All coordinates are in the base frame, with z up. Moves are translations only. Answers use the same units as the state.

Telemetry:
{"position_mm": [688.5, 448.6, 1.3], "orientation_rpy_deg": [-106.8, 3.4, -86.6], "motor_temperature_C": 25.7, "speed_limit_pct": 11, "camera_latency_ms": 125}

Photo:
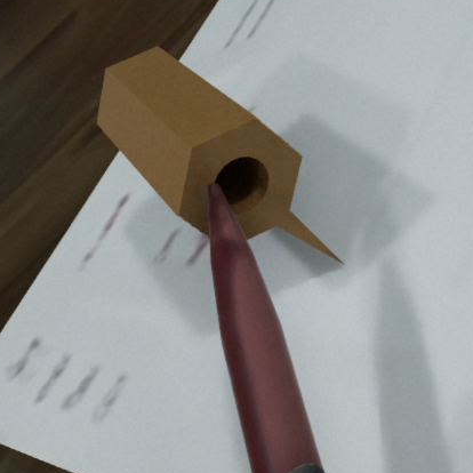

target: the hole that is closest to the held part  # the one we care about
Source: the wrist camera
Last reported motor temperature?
25.7 C
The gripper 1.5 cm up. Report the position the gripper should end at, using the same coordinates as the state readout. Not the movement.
[688.5, 448.6, 16.3]
